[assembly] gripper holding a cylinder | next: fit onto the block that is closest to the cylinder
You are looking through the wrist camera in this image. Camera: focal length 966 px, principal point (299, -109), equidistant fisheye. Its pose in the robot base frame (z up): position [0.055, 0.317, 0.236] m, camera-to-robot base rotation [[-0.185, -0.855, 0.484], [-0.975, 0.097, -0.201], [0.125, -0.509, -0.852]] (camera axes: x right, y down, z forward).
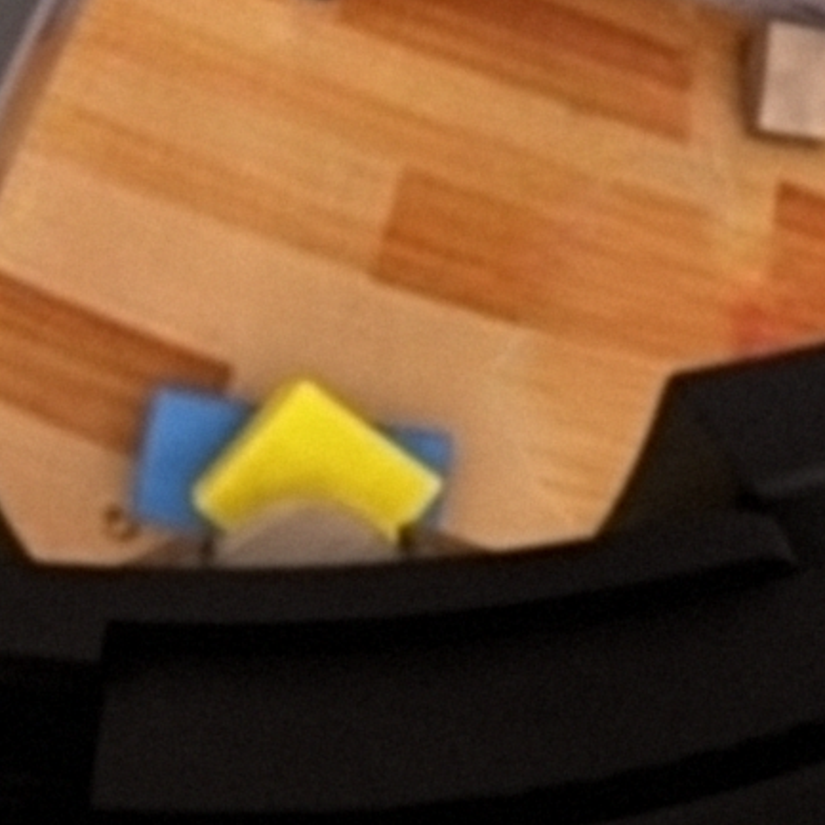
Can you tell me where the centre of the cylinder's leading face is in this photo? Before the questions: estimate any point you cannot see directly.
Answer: (306, 578)
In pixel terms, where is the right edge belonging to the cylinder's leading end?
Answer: (397, 575)
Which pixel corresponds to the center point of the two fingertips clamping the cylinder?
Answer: (298, 547)
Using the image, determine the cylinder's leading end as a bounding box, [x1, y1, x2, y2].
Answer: [215, 494, 397, 659]
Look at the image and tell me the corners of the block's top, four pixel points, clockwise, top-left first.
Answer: (304, 376), (446, 482), (340, 613), (192, 505)
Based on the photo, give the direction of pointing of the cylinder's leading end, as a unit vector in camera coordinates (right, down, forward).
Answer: [0.00, 0.53, 0.85]
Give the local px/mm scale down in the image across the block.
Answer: 5.3
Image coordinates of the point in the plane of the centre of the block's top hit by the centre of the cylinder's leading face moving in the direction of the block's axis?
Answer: (301, 572)
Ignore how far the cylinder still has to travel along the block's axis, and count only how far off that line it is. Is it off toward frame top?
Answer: No
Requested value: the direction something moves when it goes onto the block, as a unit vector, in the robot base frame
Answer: [0.00, 0.00, -1.00]
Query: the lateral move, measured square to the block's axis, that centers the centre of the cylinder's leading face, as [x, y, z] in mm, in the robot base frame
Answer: [13.3, -6.1, 0.0]
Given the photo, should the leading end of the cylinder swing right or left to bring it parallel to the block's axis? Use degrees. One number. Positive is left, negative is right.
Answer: 7
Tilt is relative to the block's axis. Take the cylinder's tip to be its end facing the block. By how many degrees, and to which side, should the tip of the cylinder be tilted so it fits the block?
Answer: 7° to the left
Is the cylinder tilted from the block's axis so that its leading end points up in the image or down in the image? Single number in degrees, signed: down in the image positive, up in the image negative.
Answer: 1
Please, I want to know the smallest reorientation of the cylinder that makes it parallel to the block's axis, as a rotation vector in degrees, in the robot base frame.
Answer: [7, -2, 0]
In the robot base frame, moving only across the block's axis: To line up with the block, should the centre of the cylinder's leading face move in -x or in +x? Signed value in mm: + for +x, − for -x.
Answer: 13.3
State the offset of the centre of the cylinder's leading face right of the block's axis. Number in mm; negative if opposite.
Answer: -3.5
